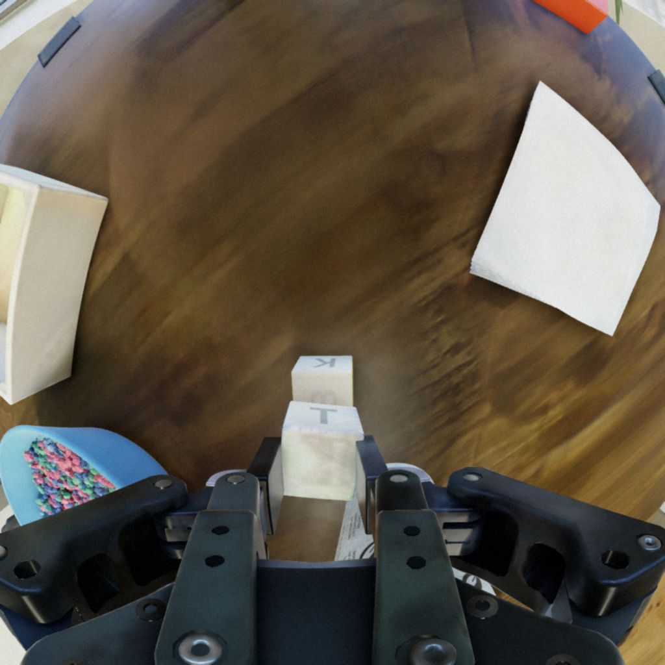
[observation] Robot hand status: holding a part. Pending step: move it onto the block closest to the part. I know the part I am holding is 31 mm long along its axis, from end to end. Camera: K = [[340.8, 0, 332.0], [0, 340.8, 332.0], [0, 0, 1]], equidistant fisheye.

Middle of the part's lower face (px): (319, 434)
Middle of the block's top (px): (322, 399)
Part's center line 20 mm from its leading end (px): (319, 453)
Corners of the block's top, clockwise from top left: (290, 370), (352, 370), (353, 426), (294, 426)
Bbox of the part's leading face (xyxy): [284, 399, 356, 465]
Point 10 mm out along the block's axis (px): (320, 408)
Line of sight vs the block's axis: 23°
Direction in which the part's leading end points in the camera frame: [-0.04, -0.10, 0.99]
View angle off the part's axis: 23°
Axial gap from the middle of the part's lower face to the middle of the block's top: 15.0 mm
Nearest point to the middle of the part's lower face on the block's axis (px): (319, 412)
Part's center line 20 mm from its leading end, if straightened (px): (315, 456)
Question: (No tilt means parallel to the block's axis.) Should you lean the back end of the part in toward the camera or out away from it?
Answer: away
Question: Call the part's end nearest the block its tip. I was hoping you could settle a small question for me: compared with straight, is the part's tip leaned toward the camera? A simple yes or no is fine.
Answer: No
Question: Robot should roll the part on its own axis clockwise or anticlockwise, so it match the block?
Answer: anticlockwise
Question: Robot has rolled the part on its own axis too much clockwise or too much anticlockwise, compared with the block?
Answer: clockwise
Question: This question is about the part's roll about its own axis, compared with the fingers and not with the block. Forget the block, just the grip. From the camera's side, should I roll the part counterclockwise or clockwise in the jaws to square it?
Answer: counterclockwise
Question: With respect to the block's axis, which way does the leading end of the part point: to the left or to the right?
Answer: Left
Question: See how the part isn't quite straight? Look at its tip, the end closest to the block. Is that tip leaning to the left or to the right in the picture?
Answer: Left
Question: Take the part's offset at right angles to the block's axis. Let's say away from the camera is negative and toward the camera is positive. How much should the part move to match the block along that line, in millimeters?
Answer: +10.7 mm
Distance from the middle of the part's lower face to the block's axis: 10.8 mm
